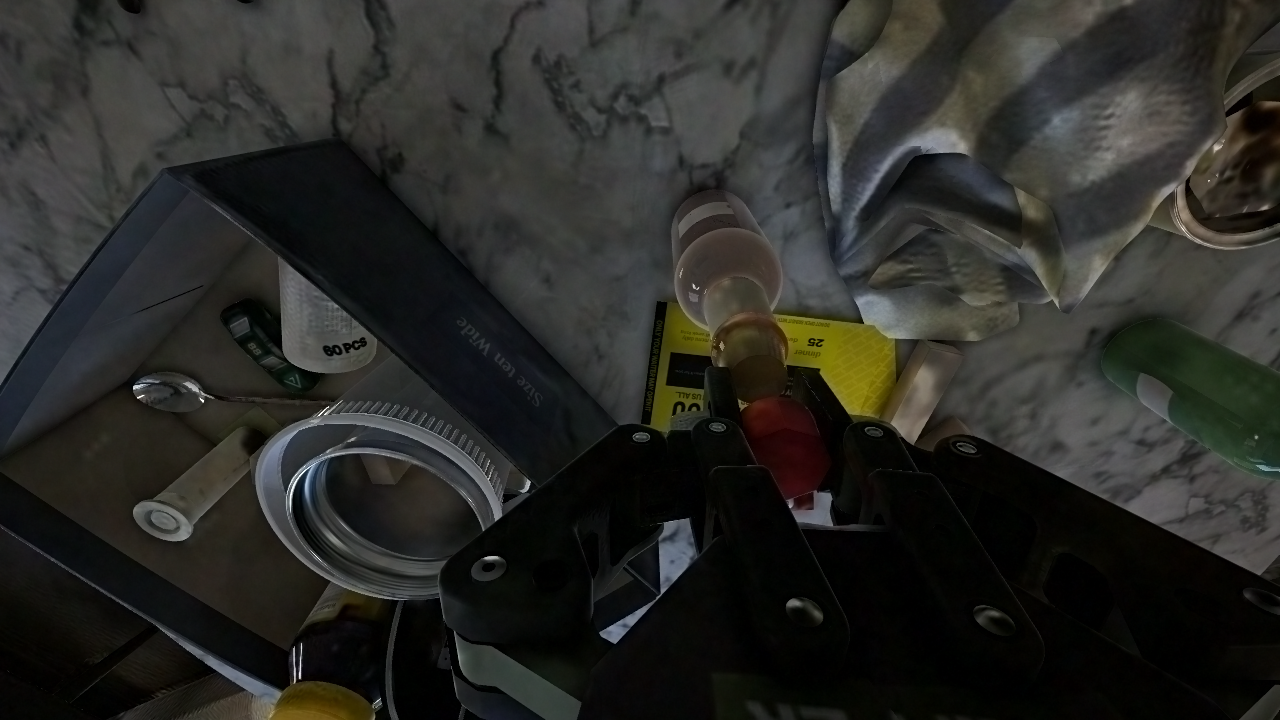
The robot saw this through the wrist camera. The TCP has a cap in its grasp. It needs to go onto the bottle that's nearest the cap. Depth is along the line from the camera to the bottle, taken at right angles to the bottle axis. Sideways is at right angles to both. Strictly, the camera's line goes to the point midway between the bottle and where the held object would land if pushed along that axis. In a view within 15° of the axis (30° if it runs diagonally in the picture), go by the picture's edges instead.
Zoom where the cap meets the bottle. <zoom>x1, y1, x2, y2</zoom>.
<zoom>640, 270, 840, 470</zoom>
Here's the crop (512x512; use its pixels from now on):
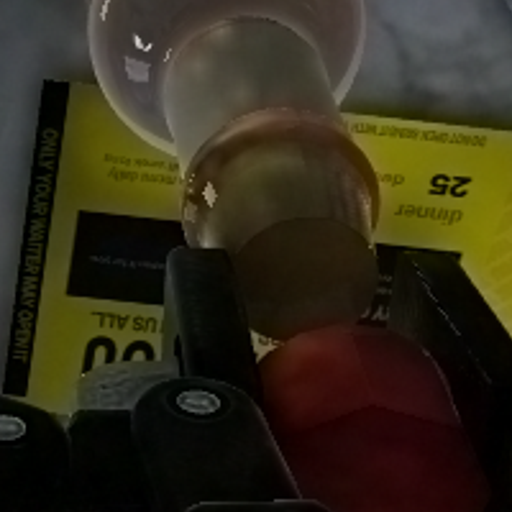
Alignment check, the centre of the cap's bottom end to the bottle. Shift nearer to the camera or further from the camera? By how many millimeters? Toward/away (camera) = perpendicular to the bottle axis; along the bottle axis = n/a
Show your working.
Leading end at (341, 415), bottle at (303, 282)
Gap along the axis ≈ 20.6 mm
Pushed straight on, it lands at (309, 313)
Its miss has a component of 31.9 px further from the camera
Scale that way ≈ 6.9 px/mm
Offset = 31.9 / 6.9 = 4.6 mm
=> 4.6 mm nearer
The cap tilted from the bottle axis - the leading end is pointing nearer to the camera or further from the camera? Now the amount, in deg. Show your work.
Leading end at (341, 415)
10 mm back along its center line: (359, 473)
If it were straight, that would be at (359, 474)
The difference has a component of 0.6 px nearer to the camera
At about 7.6 px/mm, that's 0.6 / 7.6 = 0.1 mm
Its tail end leans asin(0.1 / 10) = 1° that way, so its leading end points further from the camera
=> 1 degree further
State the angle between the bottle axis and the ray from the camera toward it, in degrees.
33
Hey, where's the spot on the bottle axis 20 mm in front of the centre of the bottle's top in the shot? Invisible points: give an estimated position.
(333, 378)
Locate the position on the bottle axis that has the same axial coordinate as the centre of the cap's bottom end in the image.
(334, 381)
